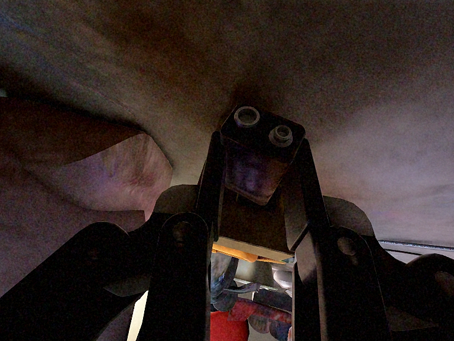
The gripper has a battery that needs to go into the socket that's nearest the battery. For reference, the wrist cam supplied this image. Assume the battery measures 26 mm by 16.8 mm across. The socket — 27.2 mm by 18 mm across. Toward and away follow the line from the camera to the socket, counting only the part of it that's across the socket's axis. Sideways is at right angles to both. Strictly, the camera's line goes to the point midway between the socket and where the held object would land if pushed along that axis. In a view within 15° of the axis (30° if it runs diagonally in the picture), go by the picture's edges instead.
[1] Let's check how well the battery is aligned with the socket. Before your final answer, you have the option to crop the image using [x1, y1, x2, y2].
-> [170, 110, 310, 250]
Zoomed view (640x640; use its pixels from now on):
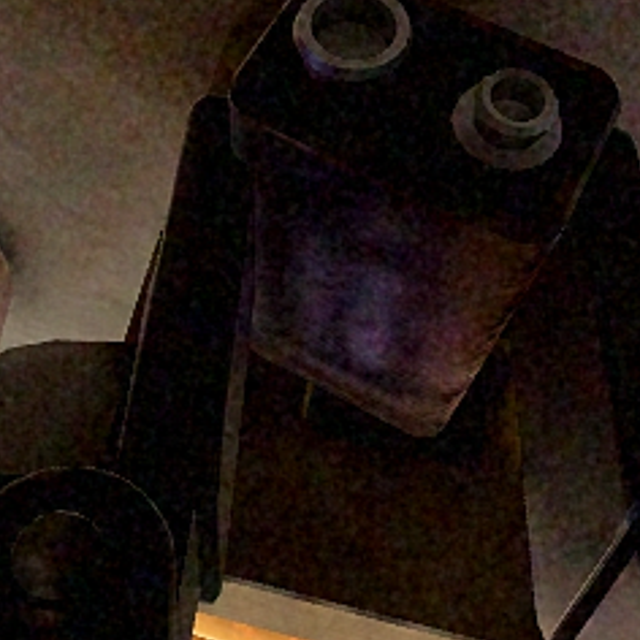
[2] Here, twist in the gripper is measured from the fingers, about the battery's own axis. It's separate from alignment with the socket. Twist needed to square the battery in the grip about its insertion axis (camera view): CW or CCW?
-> CCW
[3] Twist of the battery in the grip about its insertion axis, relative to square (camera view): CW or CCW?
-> CW
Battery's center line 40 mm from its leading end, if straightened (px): [415, 121]
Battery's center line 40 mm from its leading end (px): [416, 127]
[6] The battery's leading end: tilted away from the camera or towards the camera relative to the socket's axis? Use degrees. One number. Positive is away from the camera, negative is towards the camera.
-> +0.7
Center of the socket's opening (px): [419, 386]
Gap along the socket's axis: 11.6 mm
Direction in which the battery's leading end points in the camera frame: [-0.01, 0.45, 0.89]
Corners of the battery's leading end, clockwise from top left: [295, 228], [494, 325], [433, 449], [225, 339]
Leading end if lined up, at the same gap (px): [436, 349]
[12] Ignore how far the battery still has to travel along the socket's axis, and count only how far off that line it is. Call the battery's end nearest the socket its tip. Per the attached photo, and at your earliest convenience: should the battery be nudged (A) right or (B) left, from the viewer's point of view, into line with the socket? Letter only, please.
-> A
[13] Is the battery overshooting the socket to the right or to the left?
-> left
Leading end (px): [360, 332]
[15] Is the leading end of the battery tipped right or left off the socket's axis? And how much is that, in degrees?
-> Left, 0.3 degrees
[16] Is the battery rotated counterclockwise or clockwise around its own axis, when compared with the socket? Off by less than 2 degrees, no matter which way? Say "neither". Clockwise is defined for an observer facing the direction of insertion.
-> Clockwise
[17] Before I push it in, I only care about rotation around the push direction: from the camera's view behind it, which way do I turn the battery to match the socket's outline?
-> Counterclockwise
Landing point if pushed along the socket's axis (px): [350, 370]
